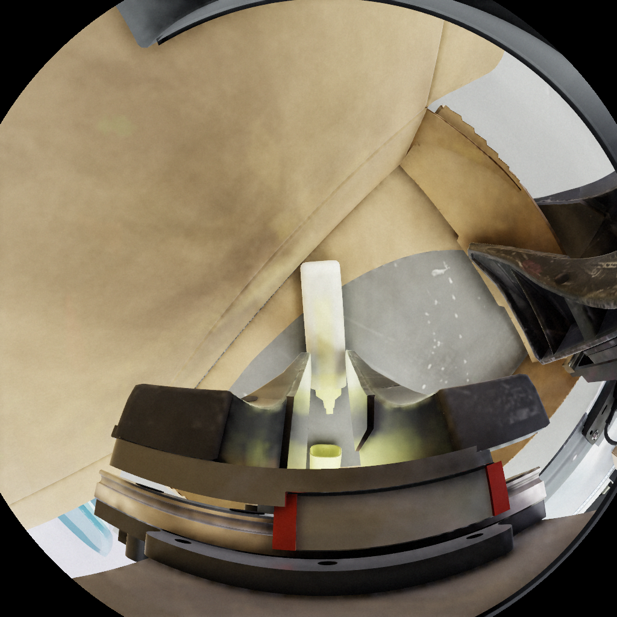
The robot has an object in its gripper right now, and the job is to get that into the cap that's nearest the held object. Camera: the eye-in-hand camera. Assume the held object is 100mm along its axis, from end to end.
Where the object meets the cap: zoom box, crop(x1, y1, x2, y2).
crop(270, 350, 390, 470)
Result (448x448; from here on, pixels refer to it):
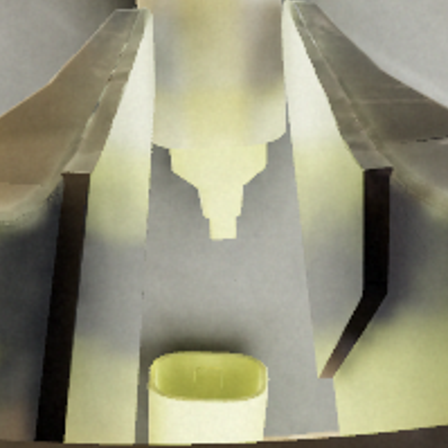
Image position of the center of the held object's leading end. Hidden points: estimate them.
(223, 237)
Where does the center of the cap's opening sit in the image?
(208, 376)
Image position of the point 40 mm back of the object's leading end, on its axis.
(211, 36)
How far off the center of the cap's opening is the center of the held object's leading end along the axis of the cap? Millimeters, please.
35 mm
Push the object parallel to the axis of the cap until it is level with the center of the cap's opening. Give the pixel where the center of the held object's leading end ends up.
(216, 376)
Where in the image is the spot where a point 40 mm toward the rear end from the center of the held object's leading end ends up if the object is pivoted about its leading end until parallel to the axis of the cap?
(230, 34)
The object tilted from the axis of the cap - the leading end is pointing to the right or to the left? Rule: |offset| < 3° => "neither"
Right
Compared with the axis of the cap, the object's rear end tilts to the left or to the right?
Left
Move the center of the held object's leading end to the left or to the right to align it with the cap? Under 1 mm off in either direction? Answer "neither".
Left
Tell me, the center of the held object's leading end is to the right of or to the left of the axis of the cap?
Right
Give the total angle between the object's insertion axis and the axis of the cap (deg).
5°
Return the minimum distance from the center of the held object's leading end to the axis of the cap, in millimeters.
2 mm
